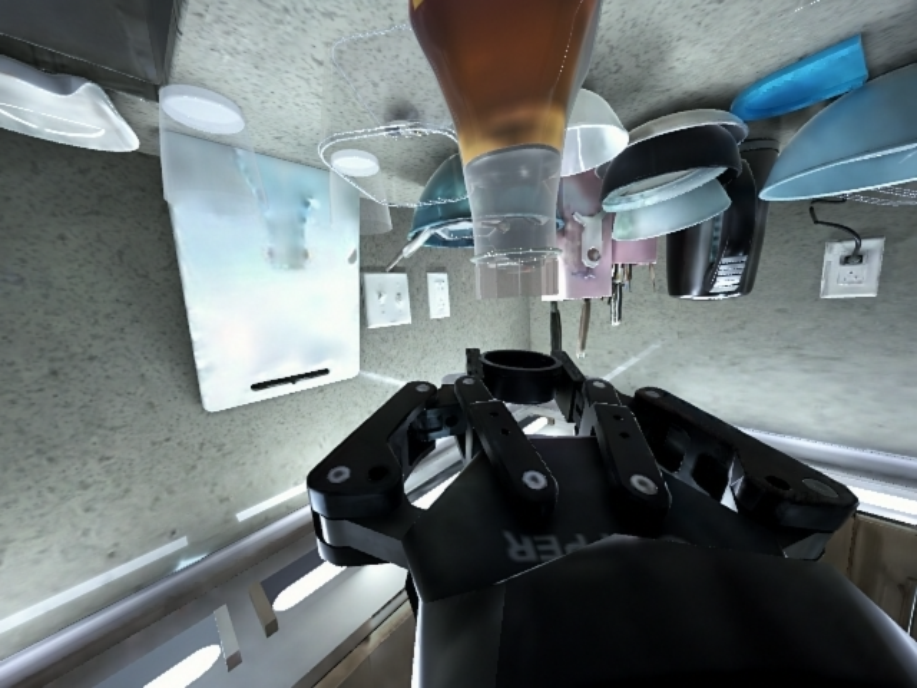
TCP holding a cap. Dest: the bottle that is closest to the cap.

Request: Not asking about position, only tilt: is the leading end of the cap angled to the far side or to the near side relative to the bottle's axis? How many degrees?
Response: Near side, 2 deg
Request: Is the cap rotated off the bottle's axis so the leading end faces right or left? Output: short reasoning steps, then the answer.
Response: Leading end at (519, 358)
10 mm back along its center line: (518, 377)
If it were straight, that would be at (520, 377)
The difference has a component of 1.9 px left
At about 2.0 px/mm, that's 1.9 / 2.0 = 1.0 mm
Its rear end leans asin(1.0 / 10) = 6° that way, so its leading end points right
=> Right
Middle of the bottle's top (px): (516, 296)
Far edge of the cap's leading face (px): (519, 349)
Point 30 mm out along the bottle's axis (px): (519, 363)
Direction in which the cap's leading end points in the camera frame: [0.02, -0.98, -0.21]
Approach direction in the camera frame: [-0.06, -0.99, -0.15]
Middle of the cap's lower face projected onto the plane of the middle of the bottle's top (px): (517, 296)
